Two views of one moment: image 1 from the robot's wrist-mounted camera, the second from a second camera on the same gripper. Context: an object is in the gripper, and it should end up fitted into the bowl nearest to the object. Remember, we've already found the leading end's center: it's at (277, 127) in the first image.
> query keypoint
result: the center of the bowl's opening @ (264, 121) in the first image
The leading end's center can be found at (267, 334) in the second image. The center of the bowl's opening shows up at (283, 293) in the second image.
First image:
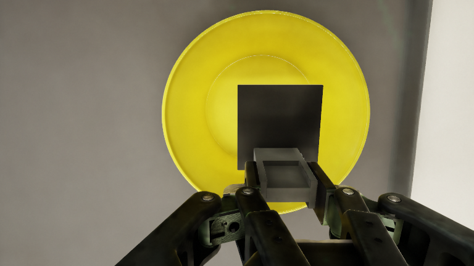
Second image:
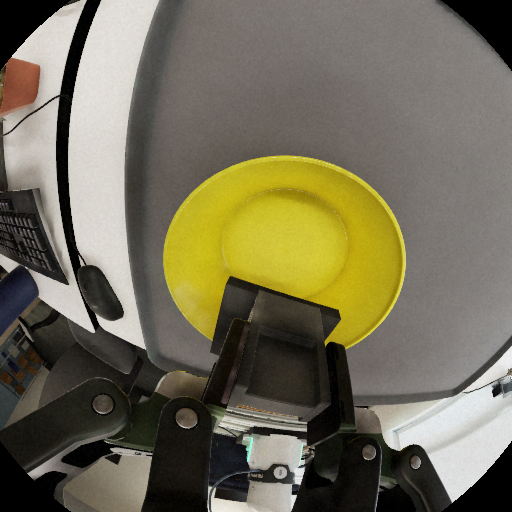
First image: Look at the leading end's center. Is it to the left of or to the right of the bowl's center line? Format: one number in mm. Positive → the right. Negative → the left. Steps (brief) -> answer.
Leading end at (277, 127), bowl at (264, 121)
Gap along the axis ≈ 36.6 mm
Pushed straight in, it lands at (272, 118)
Its miss has a component of 8.8 px to the right
Scale that way ≈ 1.18 px/mm
Offset = 8.8 / 1.18 = 7.5 mm
=> 7.5

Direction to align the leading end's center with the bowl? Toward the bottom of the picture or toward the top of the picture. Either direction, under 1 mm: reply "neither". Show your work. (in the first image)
Leading end at (277, 127), bowl at (264, 121)
Gap along the axis ≈ 36.6 mm
Pushed straight in, it lands at (272, 118)
Its miss has a component of 3.4 px toward the top of the picture
Scale that way ≈ 1.15 px/mm
Offset = 3.4 / 1.15 = 3.0 mm
=> Down

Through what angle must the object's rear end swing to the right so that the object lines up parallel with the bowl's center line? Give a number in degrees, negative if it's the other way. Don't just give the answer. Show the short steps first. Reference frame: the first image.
Leading end at (277, 127)
50 mm back along its center line: (292, 154)
If it were straight, that would be at (288, 145)
The difference has a component of 4.3 px to the right
At about 1.88 px/mm, that's 4.3 / 1.88 = 2.3 mm
Its rear end leans asin(2.3 / 50) = 3° that way, so its leading end points to the left
=> -3

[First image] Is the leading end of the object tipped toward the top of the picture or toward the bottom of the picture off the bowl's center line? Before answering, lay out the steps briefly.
Leading end at (277, 127)
50 mm back along its center line: (292, 154)
If it were straight, that would be at (288, 145)
The difference has a component of 8.5 px toward the bottom of the picture
At about 1.79 px/mm, that's 8.5 / 1.79 = 4.7 mm
Its rear end leans asin(4.7 / 50) = 5° that way, so its leading end points toward the top of the picture
=> Up
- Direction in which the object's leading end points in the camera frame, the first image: [-0.01, -0.31, 0.95]
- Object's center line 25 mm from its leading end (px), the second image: (262, 369)
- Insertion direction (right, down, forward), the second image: [0.13, -0.51, 0.85]
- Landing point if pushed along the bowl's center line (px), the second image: (272, 293)

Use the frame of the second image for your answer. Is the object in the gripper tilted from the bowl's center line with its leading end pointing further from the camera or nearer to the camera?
Further
